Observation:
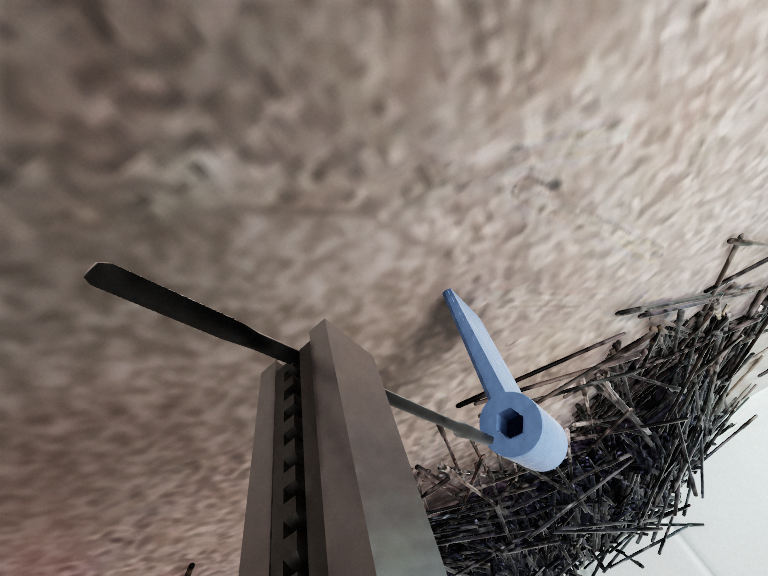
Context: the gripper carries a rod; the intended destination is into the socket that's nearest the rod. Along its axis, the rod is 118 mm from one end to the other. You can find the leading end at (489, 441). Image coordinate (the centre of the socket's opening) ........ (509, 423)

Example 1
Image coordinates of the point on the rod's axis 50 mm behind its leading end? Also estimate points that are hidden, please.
(409, 406)
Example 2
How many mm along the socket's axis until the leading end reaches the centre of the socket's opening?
2.3 mm
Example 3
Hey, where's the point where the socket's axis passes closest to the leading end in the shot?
(507, 421)
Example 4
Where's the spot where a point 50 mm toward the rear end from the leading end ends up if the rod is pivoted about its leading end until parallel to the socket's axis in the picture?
(410, 400)
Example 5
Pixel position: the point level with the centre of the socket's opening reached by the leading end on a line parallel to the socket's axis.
(492, 442)
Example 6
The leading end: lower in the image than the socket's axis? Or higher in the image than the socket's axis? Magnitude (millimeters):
lower, 7.8 mm
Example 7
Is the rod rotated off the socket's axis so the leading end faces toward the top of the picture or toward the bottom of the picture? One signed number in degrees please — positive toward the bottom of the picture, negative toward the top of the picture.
-1.2
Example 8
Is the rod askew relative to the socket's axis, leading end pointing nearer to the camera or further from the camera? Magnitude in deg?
further, 0.5 deg
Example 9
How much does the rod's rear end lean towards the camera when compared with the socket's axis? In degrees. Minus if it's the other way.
0.5
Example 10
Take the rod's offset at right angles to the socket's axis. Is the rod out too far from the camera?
Yes
